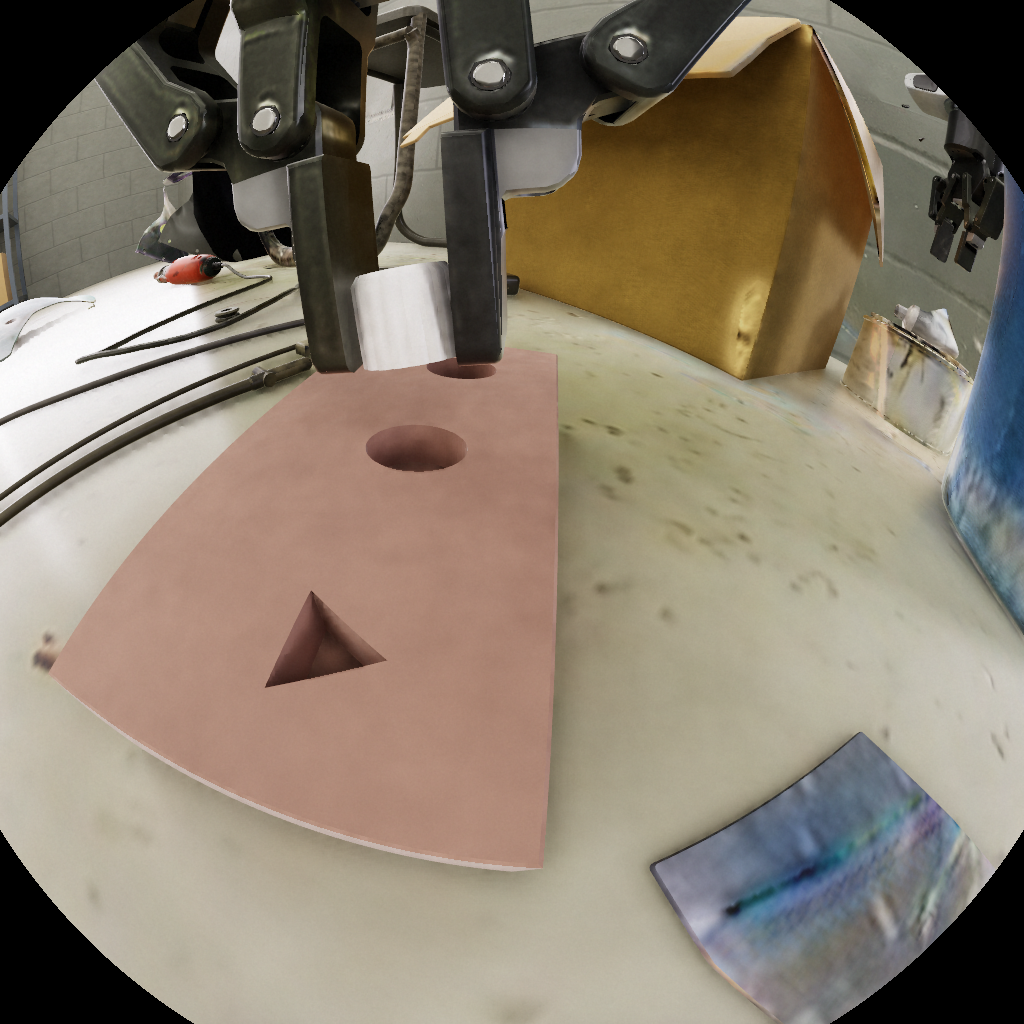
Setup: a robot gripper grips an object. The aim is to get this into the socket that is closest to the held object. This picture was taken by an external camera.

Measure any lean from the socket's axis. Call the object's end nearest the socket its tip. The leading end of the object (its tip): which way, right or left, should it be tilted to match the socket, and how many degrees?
Left, 10°
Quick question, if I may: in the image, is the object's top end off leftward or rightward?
It is off 10° leftward.
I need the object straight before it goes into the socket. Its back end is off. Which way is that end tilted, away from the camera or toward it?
Away from the camera.
